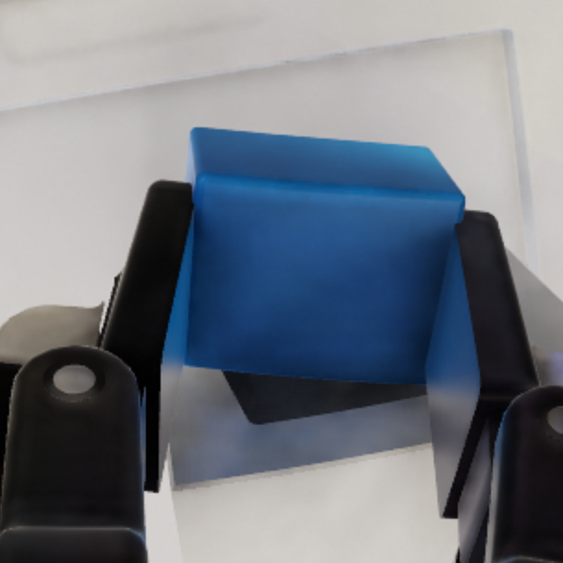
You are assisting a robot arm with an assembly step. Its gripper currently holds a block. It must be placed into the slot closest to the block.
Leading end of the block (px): (296, 347)
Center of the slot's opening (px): (355, 374)
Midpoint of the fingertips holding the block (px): (316, 247)
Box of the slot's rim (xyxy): [220, 330, 494, 423]
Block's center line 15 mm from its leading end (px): (309, 256)
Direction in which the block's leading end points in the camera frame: [-0.10, 0.94, 0.34]
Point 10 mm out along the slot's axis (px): (351, 314)
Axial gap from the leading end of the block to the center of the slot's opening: 4.9 mm
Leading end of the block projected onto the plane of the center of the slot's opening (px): (299, 376)
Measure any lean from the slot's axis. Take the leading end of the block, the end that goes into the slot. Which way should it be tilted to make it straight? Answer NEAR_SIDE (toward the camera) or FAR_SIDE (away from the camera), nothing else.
NEAR_SIDE
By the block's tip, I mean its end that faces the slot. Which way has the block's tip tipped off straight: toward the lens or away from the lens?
Away from the lens, by 5°.
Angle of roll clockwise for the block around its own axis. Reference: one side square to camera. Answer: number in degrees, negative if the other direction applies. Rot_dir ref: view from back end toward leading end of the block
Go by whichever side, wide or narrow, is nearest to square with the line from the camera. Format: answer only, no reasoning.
-6
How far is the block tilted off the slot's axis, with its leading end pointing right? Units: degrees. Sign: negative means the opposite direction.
-11
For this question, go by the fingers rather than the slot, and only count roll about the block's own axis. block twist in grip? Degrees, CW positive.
-2°
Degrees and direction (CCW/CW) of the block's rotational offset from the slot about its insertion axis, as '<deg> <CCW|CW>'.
9 CW
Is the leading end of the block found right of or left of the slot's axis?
Left
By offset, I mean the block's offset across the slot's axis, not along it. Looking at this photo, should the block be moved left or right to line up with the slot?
It should be moved right.
